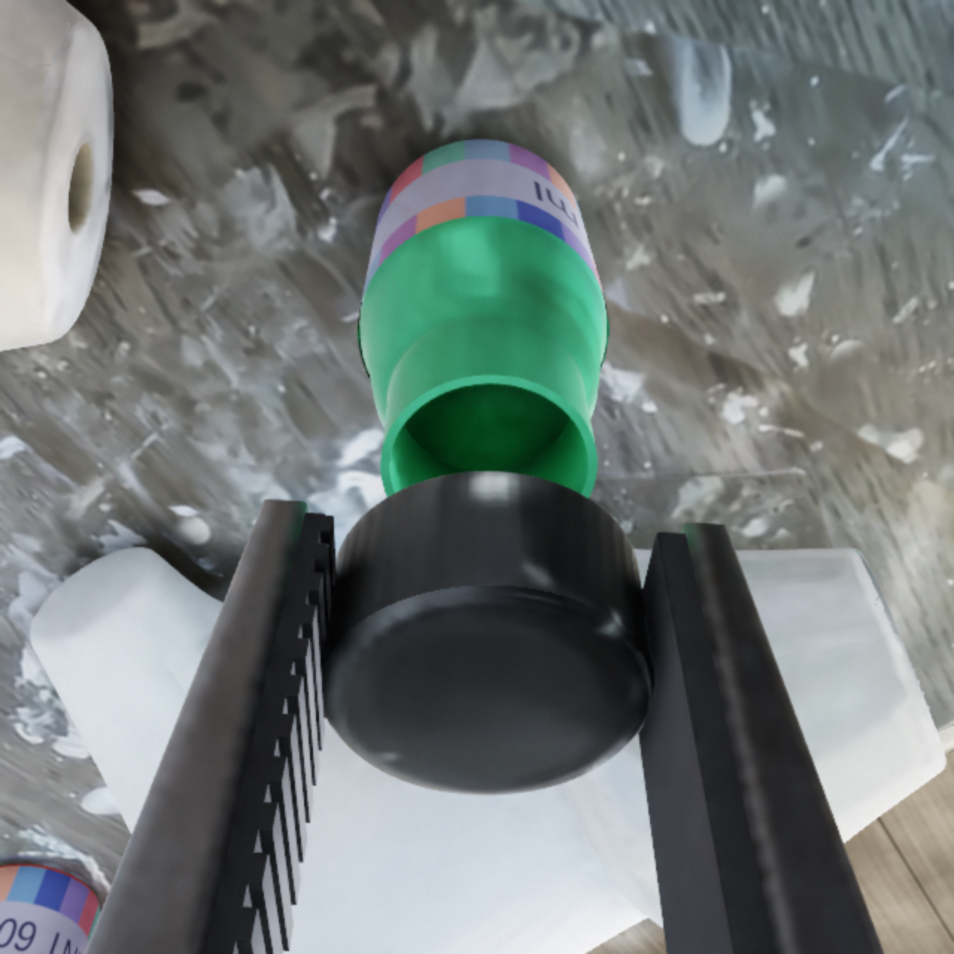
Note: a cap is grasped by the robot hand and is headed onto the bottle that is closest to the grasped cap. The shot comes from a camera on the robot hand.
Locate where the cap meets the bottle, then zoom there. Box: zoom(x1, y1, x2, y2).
zoom(170, 290, 690, 810)
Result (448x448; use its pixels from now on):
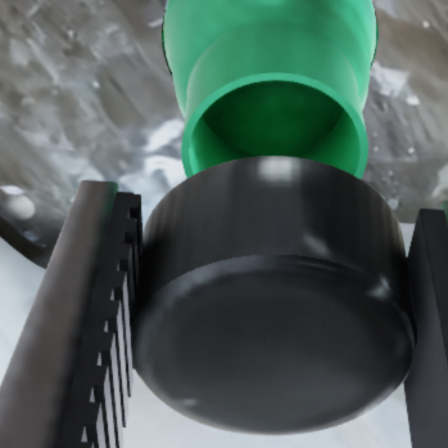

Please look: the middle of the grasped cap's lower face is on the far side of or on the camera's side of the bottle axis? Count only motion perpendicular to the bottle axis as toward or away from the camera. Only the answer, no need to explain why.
far side

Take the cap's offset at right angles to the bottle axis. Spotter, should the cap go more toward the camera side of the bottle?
Yes

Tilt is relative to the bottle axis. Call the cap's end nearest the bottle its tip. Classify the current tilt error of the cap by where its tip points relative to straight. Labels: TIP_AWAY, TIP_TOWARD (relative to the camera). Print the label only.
TIP_TOWARD

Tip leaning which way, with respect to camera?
Toward the camera.

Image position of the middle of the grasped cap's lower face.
x=272, y=254

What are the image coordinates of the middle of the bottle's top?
x=274, y=155

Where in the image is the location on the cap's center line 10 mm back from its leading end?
x=272, y=312

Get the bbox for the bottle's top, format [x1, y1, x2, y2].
[180, 72, 368, 227]

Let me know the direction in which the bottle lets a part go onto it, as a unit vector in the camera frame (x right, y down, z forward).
[-0.01, -0.57, 0.82]

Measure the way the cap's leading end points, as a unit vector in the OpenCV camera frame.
[0.00, -0.65, 0.76]

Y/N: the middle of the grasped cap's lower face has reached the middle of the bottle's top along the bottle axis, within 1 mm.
no

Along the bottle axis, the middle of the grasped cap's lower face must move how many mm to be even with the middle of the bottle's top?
17.2 mm

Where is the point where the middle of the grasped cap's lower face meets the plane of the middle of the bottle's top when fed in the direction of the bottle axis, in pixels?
x=269, y=180

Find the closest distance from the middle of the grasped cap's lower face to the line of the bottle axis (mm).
4.7
